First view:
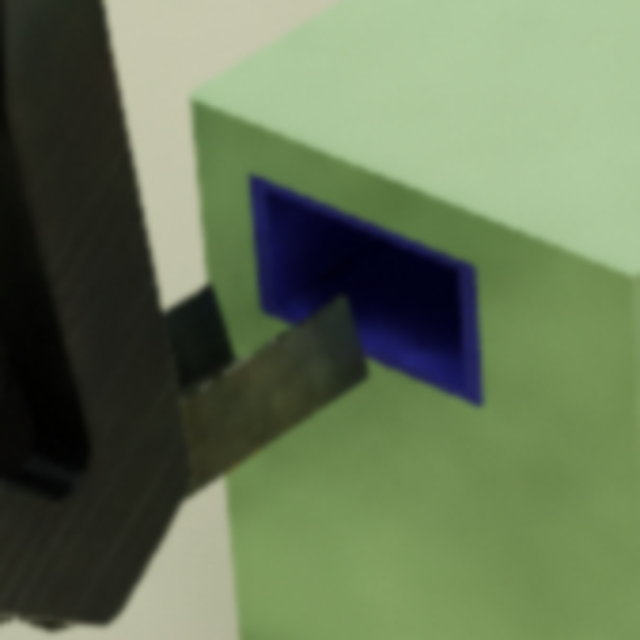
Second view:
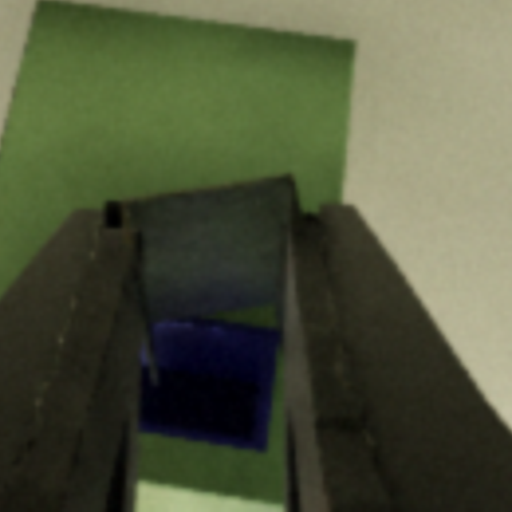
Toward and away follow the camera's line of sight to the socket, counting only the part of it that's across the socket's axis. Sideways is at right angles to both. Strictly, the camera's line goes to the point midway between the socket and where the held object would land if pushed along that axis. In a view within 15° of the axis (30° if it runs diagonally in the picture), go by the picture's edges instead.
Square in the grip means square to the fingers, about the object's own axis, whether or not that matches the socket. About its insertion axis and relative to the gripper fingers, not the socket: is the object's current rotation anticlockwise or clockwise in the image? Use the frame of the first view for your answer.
anticlockwise

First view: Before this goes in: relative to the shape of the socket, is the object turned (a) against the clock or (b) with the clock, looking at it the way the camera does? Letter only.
a

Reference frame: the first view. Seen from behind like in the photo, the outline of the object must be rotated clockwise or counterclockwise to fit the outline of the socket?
clockwise

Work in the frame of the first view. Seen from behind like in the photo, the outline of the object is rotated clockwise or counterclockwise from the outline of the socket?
counterclockwise

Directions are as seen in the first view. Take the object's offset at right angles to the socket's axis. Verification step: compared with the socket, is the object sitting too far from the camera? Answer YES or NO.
YES

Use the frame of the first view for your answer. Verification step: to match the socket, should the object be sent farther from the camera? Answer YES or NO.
NO
